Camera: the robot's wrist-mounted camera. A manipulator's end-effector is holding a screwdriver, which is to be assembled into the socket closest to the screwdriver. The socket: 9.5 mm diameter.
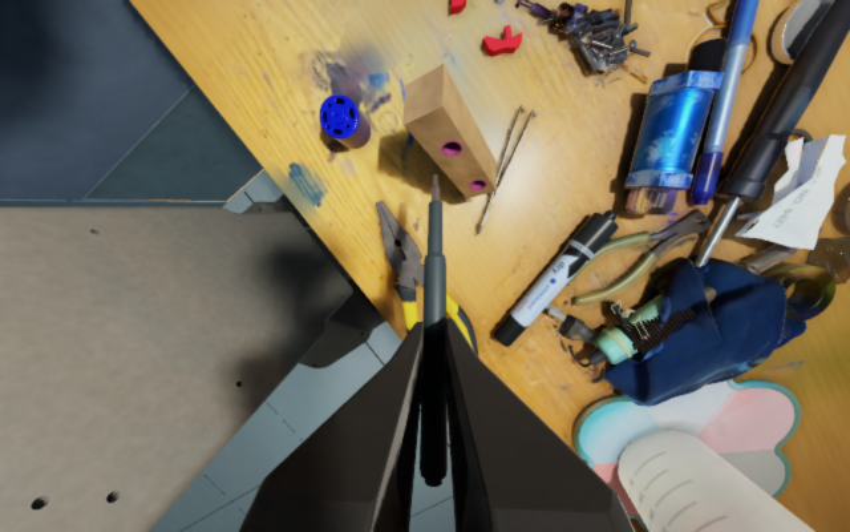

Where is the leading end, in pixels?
[435, 174]

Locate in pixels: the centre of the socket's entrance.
[452, 148]

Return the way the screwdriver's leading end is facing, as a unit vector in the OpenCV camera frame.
[0.02, -0.95, 0.31]

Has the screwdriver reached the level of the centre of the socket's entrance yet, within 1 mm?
no

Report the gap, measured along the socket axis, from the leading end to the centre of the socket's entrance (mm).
12

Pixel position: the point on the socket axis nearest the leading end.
[451, 168]

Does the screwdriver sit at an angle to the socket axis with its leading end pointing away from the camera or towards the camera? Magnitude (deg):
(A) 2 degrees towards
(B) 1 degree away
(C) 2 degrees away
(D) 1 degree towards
C

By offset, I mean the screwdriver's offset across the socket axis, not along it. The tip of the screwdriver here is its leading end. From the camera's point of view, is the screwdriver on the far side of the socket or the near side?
The far side

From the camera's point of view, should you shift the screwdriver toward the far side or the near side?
The near side

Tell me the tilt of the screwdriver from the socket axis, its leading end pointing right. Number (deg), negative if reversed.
-1

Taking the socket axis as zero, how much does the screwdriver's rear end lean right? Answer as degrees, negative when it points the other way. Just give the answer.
1

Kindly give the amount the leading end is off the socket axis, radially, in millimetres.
10
